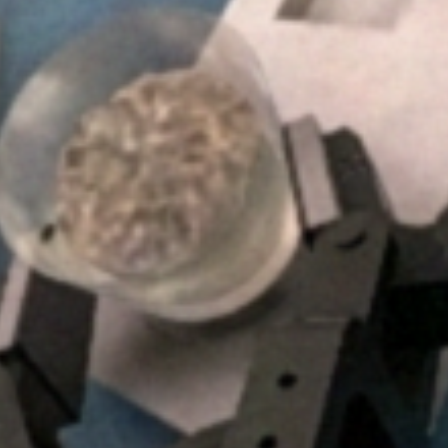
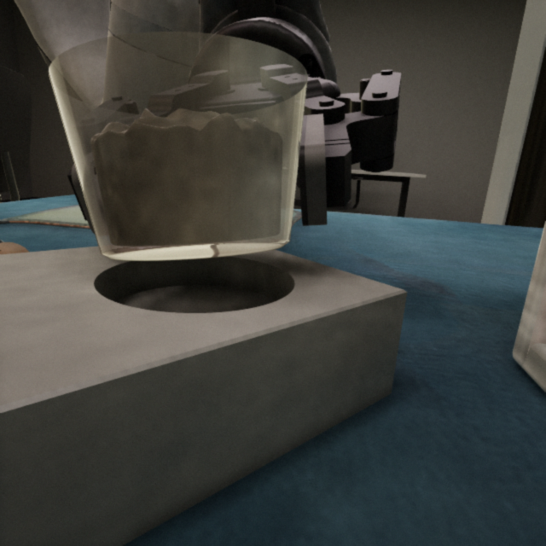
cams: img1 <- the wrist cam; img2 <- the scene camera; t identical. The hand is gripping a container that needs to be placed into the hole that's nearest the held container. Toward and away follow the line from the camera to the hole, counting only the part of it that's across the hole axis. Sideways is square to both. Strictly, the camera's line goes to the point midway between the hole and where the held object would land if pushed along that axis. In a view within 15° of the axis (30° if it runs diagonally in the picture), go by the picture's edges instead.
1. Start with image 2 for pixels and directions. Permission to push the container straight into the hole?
Not yet. Tilt the container's tail end 5° to the right and 8° toward the viewer, pivoting on its leading end. Then slide it straight in.
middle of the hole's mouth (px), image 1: x=221, y=232
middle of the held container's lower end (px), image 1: x=204, y=218
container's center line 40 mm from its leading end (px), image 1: x=121, y=134
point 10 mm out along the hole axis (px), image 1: x=198, y=212
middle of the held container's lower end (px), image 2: x=199, y=250
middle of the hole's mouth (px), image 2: x=199, y=277
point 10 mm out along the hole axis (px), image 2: x=199, y=240
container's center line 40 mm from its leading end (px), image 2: x=186, y=88
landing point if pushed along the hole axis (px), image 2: x=199, y=277
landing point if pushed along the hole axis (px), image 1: x=221, y=232
